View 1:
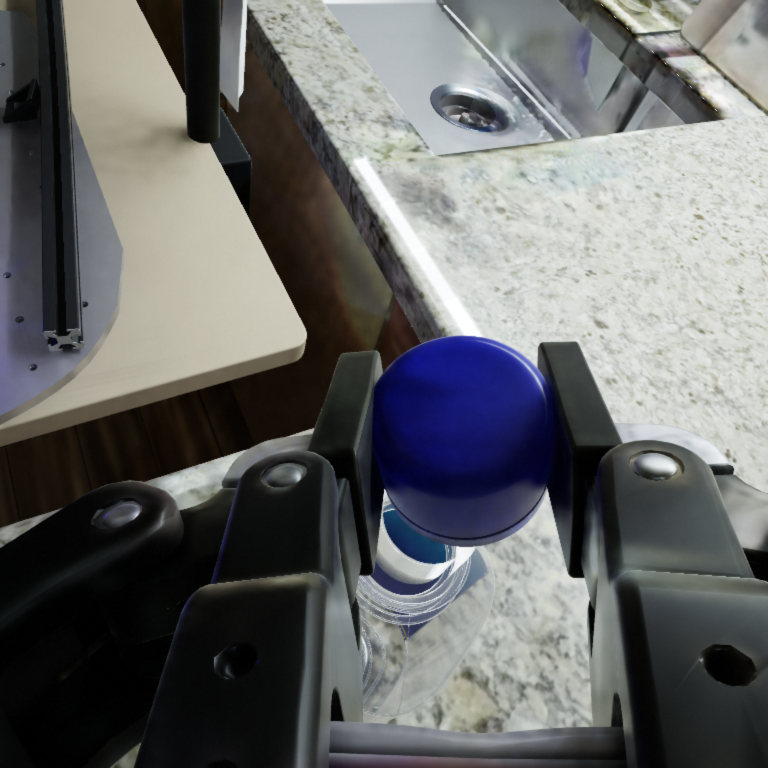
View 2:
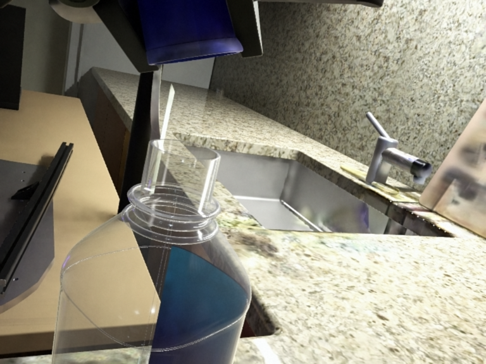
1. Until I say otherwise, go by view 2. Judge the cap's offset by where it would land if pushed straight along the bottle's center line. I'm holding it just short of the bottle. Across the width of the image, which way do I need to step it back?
To the right.
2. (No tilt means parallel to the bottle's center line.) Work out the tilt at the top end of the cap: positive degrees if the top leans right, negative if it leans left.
-20.8°
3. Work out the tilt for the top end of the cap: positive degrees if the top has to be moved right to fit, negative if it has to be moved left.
+20.8°
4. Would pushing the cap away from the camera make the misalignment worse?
No
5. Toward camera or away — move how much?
2.0 mm away from the camera.
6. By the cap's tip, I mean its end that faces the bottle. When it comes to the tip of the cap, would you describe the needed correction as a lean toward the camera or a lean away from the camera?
Away
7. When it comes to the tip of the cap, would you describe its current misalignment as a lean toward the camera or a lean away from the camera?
Toward
